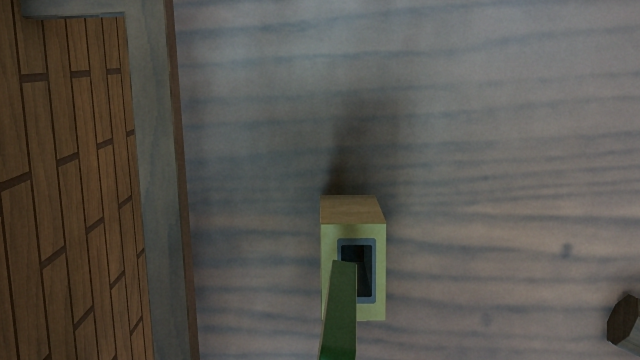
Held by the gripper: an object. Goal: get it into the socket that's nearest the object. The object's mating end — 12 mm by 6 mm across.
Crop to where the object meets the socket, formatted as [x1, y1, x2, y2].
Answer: [260, 190, 430, 360]
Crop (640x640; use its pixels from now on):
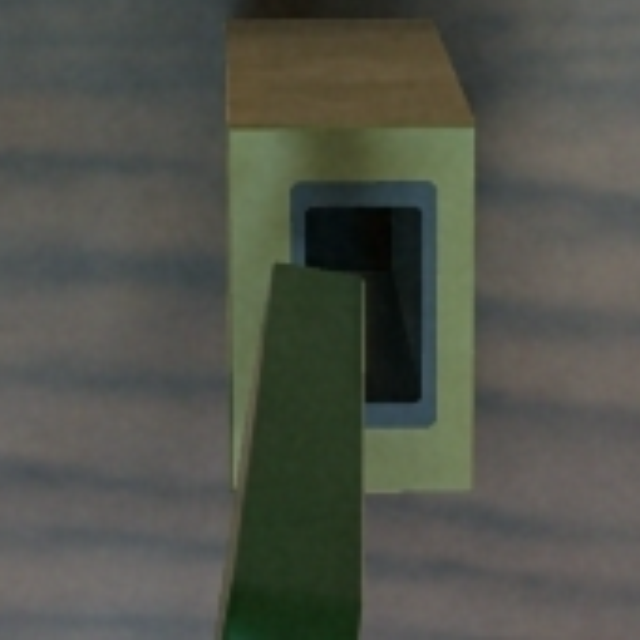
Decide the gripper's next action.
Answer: Swing the object's rear end 3° right, pivoting on its leading end. Turn it 10° counterclockwise, as seen from its rear end. Shift the object 0.0043 m right and 0.0010 m farther from the camera. Then push it straight in.
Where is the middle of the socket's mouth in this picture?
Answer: [363, 305]
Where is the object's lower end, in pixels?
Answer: [304, 348]
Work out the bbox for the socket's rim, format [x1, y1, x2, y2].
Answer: [305, 205, 422, 404]
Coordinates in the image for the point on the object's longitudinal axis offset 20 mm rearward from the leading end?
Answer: [296, 442]
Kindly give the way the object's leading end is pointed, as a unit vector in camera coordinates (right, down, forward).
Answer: [0.05, -0.14, 0.99]
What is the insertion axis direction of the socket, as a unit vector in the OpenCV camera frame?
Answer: [0.00, -0.16, 0.99]
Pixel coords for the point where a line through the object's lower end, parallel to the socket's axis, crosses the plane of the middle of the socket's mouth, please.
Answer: [299, 300]
